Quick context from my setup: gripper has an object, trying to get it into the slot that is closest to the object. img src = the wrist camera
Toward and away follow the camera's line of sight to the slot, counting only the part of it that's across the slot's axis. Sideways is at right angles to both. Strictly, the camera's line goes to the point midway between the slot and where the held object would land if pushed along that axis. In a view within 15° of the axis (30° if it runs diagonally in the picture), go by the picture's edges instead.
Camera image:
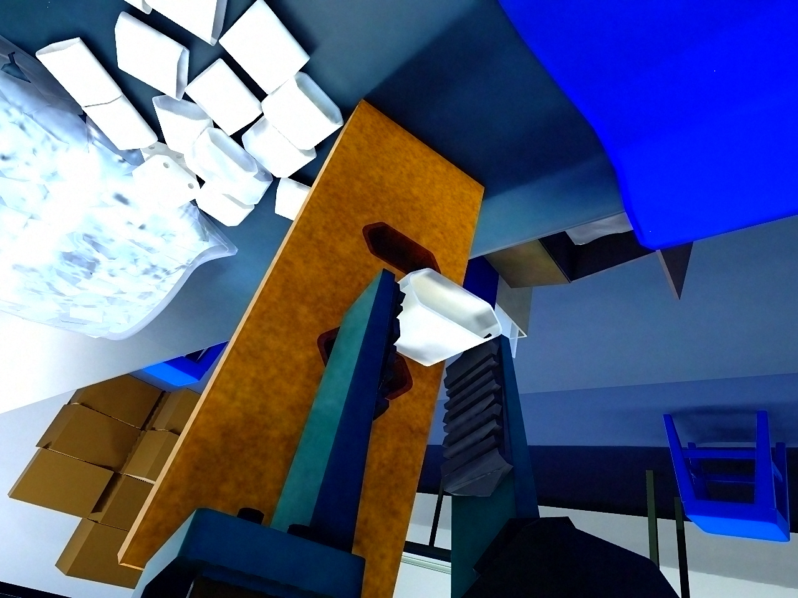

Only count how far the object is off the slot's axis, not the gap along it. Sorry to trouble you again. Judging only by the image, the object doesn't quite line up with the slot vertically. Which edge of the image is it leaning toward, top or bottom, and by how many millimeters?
Top, 2 mm
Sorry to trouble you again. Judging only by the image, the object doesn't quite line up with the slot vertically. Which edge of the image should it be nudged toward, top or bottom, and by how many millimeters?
Bottom, 2 mm
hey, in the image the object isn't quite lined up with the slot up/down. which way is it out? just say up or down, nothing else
up
